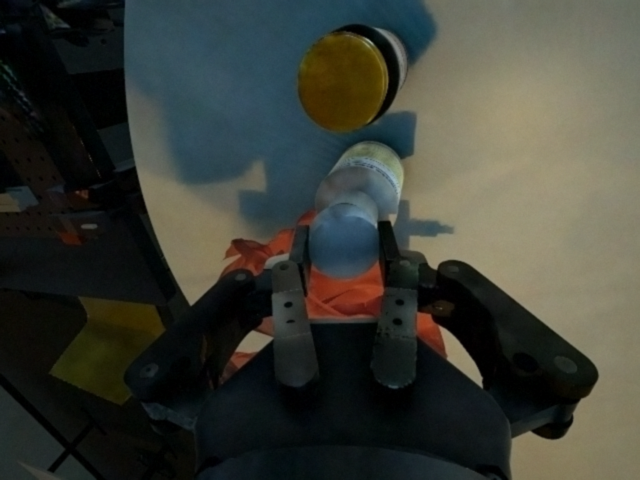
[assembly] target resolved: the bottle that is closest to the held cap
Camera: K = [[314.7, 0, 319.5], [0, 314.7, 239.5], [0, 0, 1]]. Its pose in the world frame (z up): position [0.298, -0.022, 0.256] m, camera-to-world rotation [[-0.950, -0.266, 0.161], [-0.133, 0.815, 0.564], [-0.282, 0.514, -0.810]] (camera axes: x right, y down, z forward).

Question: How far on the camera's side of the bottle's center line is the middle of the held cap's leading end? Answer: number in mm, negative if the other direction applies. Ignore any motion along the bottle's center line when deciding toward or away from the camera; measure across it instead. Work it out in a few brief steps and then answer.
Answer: Leading end at [342, 236], bottle at [346, 226]
Gap along the axis ≈ 11.2 mm
Pushed straight on, it lands at [346, 226]
Its miss has a component of 0.2 px further from the camera
Scale that way ≈ 1.42 px/mm
Offset = 0.2 / 1.42 = 0.1 mm
Answer: -0.1
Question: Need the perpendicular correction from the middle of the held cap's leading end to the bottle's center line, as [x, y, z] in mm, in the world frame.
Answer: [-0.1, -0.1, 0.0]
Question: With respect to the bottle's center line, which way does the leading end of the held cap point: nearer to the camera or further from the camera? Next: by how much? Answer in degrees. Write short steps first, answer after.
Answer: Leading end at [342, 236]
10 mm back along its center line: [344, 244]
If it were straight, that would be at [338, 245]
The difference has a component of 2.6 px nearer to the camera
At about 1.5 px/mm, that's 2.6 / 1.5 = 1.7 mm
Its tail end leans asin(1.7 / 10) = 10° that way, so its leading end points further from the camera
Answer: 10° further
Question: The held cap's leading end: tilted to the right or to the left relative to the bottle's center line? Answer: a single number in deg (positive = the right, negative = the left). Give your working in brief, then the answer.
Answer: Leading end at [342, 236]
10 mm back along its center line: [344, 244]
If it were straight, that would be at [338, 245]
The difference has a component of 5.1 px to the right
At about 1.83 px/mm, that's 5.1 / 1.83 = 2.8 mm
Its tail end leans asin(2.8 / 10) = 16° that way, so its leading end points to the left
Answer: -16
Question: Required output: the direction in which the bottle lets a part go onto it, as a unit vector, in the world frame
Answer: [0.00, 0.00, -1.00]
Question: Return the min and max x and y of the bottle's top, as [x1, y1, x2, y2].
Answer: [322, 202, 372, 248]
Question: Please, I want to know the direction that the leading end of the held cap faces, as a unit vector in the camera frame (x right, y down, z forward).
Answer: [-0.04, -0.47, 0.88]
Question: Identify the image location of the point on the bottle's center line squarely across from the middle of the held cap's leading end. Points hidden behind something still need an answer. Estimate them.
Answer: [342, 235]
